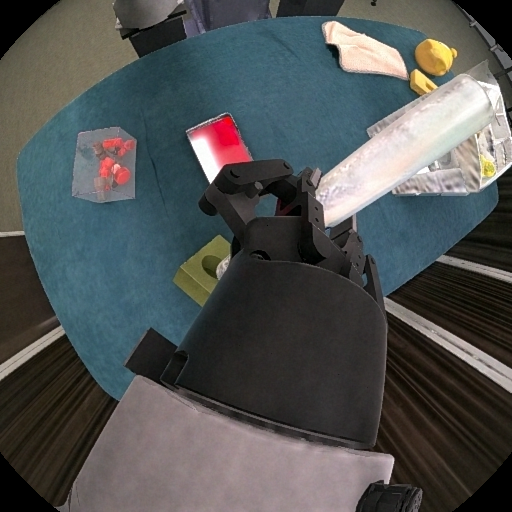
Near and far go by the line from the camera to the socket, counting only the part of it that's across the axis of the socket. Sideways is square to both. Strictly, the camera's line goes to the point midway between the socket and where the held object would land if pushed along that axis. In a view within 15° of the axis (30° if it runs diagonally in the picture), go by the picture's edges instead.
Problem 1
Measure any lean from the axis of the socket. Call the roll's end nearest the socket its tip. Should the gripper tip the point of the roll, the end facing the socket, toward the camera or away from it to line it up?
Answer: Toward the camera
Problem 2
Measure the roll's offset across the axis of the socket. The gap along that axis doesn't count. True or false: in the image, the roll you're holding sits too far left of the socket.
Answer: False
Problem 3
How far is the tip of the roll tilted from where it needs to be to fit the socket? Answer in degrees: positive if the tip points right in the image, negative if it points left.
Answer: -8°
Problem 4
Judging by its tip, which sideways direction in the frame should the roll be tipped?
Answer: Right
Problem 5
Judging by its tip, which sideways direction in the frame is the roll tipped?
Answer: Left
